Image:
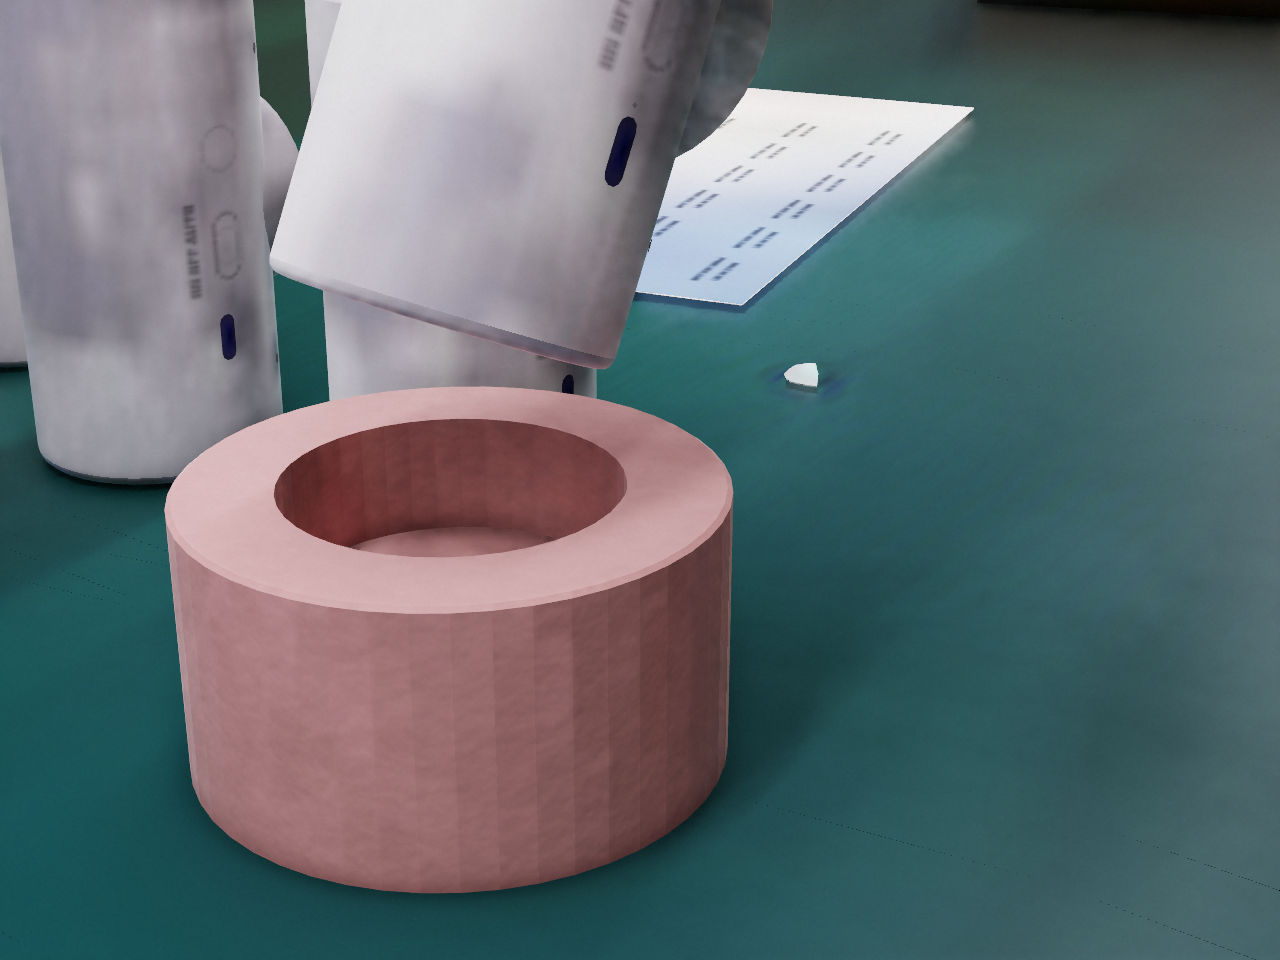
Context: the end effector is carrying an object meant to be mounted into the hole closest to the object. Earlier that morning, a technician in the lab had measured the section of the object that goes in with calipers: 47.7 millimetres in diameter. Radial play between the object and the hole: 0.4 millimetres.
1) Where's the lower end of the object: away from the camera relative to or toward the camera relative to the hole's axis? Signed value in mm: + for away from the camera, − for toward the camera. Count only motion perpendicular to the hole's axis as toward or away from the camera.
-0.3
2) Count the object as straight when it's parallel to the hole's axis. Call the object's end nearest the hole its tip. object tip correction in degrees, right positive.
18
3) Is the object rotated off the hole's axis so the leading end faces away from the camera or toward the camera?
Toward
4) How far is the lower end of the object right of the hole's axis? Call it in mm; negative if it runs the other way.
-0.7
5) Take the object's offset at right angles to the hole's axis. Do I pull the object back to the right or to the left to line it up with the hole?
right
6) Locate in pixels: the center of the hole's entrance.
(451, 482)
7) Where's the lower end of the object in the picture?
(440, 321)
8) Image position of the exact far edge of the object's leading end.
(425, 311)
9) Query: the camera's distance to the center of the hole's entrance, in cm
27.8 cm
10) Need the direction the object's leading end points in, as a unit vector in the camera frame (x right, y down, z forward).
[-0.29, 0.95, 0.08]
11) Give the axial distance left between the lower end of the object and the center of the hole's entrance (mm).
23.6 mm
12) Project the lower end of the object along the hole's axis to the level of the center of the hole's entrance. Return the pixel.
(446, 483)
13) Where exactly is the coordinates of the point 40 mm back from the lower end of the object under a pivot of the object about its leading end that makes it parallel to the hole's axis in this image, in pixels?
(428, 19)
